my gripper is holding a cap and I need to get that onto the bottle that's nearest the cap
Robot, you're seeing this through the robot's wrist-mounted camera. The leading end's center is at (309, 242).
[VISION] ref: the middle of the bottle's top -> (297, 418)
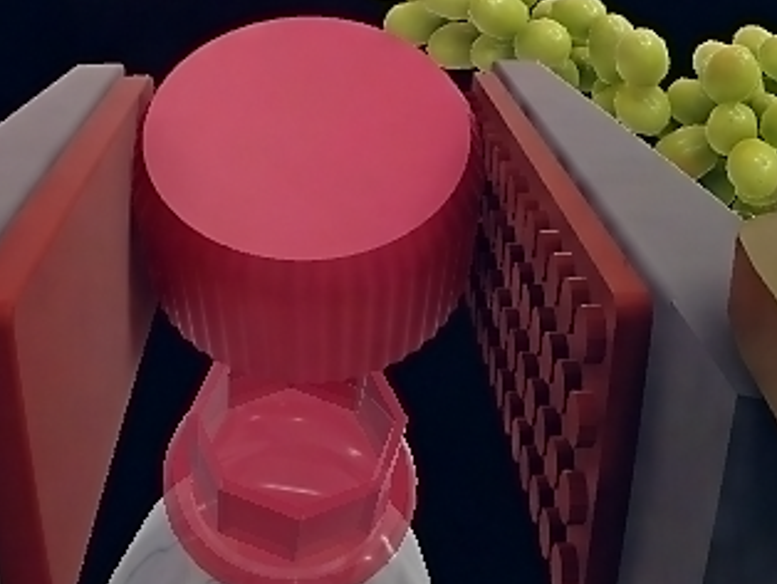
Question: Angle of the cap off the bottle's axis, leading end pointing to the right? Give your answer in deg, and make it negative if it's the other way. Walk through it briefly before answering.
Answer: Leading end at (309, 242)
10 mm back along its center line: (307, 173)
If it were straight, that would be at (317, 172)
The difference has a component of 10.0 px to the left
At about 11.59 px/mm, that's 10.0 / 11.59 = 0.9 mm
Its back end leans asin(0.9 / 10) = 5° that way, so its leading end points to the right
Answer: 5
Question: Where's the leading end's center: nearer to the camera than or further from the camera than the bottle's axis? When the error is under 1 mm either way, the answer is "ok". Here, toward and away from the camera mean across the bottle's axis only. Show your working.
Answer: Leading end at (309, 242), bottle at (297, 418)
Gap along the axis ≈ 29.0 mm
Pushed straight on, it lands at (291, 397)
Its miss has a component of 20.1 px further from the camera
Scale that way ≈ 7.68 px/mm
Offset = 20.1 / 7.68 = 2.6 mm
Answer: Further
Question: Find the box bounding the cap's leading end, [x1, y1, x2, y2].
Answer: [148, 122, 471, 384]
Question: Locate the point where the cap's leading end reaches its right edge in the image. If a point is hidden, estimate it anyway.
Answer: (472, 254)
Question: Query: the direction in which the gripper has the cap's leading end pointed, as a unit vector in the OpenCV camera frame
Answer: [-0.03, 0.54, 0.84]
